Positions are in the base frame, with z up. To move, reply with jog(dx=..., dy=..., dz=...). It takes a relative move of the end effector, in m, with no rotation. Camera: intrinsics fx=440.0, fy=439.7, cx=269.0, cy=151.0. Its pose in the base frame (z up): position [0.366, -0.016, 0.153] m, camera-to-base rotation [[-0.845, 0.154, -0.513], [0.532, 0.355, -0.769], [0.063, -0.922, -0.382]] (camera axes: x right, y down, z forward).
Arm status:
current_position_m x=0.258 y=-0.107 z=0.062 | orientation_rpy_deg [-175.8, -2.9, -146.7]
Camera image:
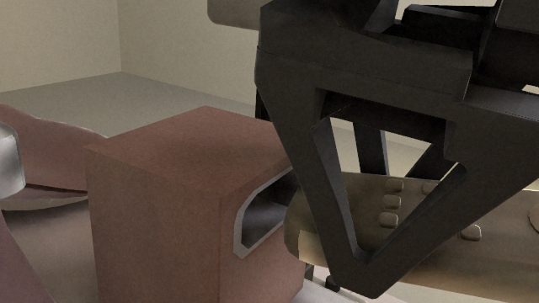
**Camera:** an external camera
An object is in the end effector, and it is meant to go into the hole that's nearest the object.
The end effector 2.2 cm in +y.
jog(dx=0.000, dy=0.022, dz=0.000)

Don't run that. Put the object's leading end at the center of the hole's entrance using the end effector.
jog(dx=0.003, dy=-0.006, dz=0.000)
